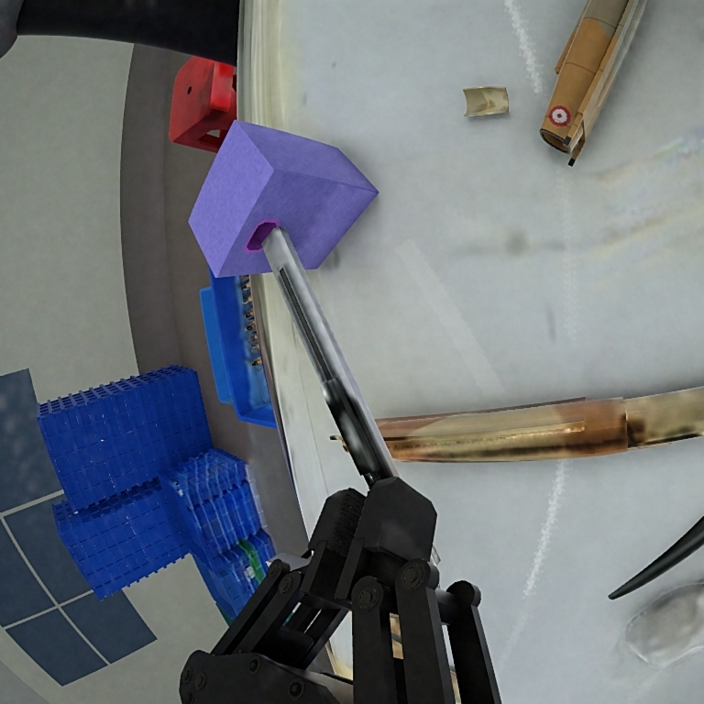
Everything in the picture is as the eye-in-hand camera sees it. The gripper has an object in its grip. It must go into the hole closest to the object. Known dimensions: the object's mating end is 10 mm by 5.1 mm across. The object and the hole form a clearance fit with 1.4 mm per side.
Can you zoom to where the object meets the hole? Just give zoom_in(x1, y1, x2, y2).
zoom_in(190, 180, 340, 330)
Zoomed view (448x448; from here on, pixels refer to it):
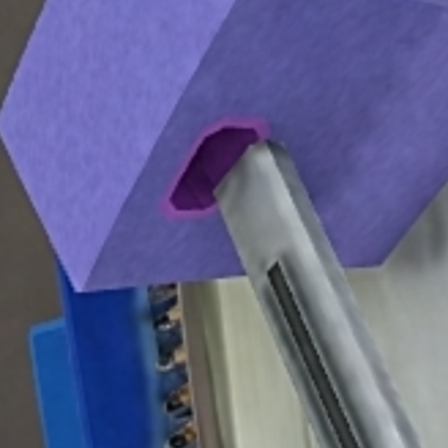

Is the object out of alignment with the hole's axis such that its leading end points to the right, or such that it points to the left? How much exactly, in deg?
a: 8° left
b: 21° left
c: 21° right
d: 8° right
d

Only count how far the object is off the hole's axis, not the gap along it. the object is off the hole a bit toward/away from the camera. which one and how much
toward, 2 mm

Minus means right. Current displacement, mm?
-3 mm

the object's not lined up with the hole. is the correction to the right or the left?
to the left

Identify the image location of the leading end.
[249, 171]

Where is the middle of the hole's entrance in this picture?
[213, 169]

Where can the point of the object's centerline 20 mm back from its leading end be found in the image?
[315, 322]

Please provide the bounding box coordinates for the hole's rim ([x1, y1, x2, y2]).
[169, 126, 259, 210]

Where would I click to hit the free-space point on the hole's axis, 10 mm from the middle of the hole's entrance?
[253, 232]

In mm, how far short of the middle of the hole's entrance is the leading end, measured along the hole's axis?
5 mm

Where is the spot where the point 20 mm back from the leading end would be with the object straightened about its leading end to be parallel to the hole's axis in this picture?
[338, 308]
